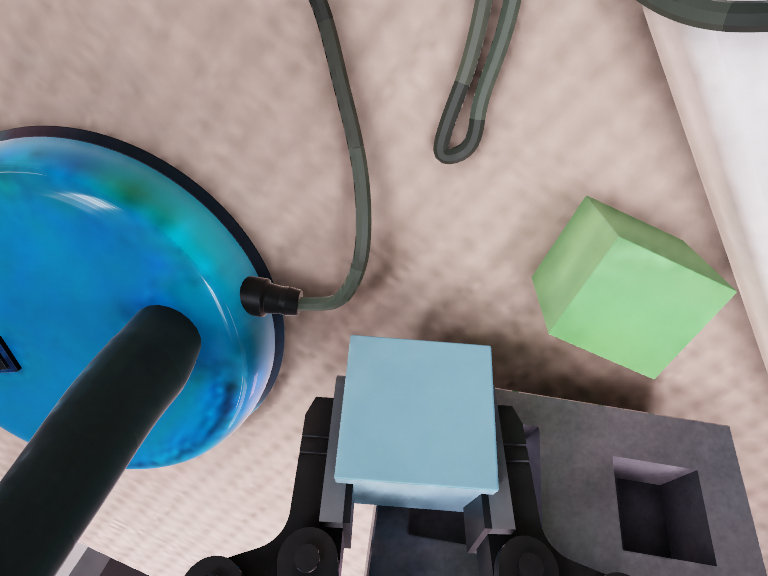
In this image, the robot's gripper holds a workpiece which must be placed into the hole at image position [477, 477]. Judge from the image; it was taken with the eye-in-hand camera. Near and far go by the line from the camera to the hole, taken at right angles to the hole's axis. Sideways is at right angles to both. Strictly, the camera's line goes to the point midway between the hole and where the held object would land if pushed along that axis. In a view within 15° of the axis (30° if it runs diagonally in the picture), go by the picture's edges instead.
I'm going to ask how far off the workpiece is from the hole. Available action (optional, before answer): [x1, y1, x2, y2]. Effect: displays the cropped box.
[230, 146, 660, 576]
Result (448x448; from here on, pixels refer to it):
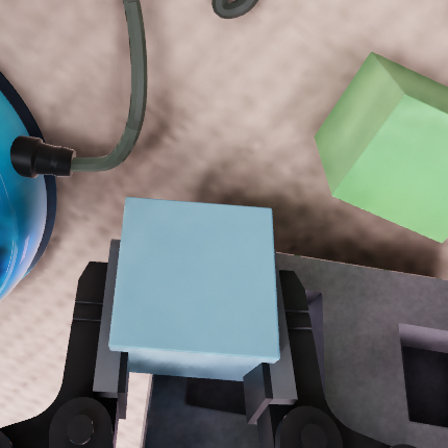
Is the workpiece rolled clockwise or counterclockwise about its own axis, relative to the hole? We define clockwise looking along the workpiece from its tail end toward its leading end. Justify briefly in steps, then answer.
Across its leading end, its midline runs from (122, 305) to (247, 315)
Matched to the hole, that would run from (123, 300) to (247, 321)
So it's rolled about 5° counterclockwise
=> Counterclockwise
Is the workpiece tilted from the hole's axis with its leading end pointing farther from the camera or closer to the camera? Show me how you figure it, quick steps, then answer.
If it were straight, the workpiece would be seen about 17° from end-on
It's seen about 14° from end-on
Its tail end leans 17 - 14 = 3° closer to the camera, so its leading end points farther from the camera
=> Farther
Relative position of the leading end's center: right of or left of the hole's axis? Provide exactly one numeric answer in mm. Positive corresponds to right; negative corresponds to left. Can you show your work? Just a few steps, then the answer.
Leading end at (185, 310), hole at (257, 344)
Gap along the axis ≈ 3.6 mm
Pushed straight in, it lands at (183, 314)
Its miss has a component of 79.2 px left
Scale that way ≈ 3.67 px/mm
Offset = 79.2 / 3.67 = 21.6 mm
=> -21.6
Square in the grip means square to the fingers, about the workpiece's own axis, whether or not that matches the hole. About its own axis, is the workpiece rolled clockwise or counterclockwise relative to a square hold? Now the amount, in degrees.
Clockwise, 2°
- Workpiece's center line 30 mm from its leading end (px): (196, 280)
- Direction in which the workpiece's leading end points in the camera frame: [-0.05, 0.51, 0.86]
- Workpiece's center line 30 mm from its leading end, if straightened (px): (197, 274)
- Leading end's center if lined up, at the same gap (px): (260, 341)
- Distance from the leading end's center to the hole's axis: 22.2 mm
